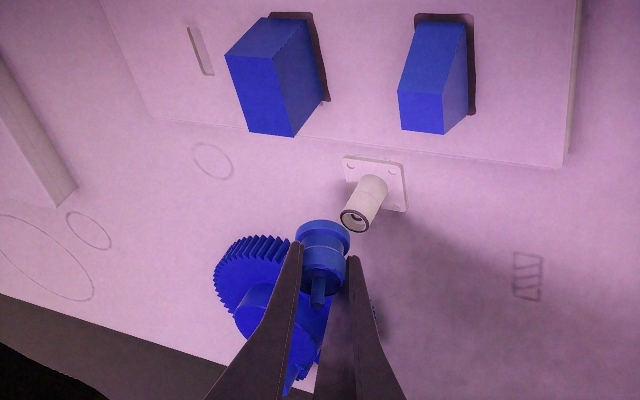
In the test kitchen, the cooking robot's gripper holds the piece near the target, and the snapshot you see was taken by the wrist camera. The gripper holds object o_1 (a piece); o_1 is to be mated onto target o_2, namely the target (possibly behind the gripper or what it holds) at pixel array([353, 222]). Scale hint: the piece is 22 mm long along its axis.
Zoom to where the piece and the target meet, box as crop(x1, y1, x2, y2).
crop(240, 170, 410, 340)
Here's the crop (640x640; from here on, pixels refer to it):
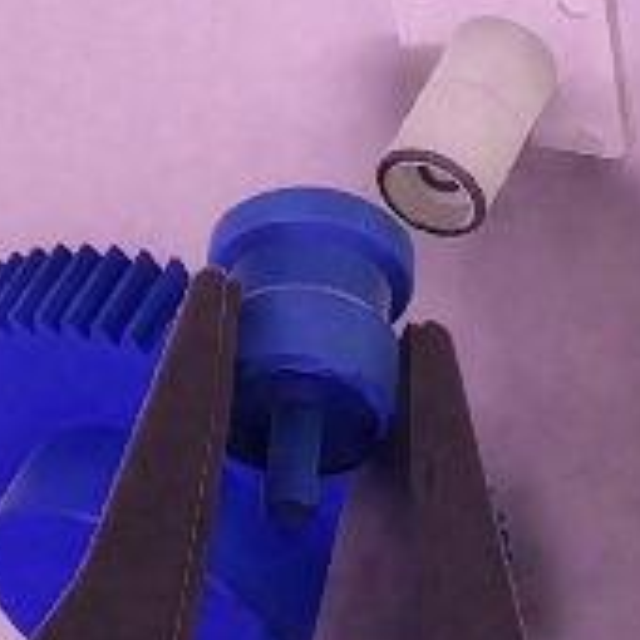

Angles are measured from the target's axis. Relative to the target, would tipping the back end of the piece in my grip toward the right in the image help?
No

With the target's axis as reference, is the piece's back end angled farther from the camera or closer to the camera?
closer

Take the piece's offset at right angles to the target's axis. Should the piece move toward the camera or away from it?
toward

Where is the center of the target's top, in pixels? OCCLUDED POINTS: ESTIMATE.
(428, 197)

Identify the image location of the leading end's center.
(312, 250)

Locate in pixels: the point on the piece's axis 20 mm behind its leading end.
(291, 482)

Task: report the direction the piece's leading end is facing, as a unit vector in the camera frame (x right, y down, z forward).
[0.07, -0.72, 0.69]

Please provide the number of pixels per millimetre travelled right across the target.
14.1

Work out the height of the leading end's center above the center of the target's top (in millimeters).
5.4 mm

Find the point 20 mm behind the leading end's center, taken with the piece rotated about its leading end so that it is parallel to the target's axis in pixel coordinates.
(188, 462)

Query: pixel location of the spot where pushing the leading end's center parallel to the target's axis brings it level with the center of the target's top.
(342, 197)
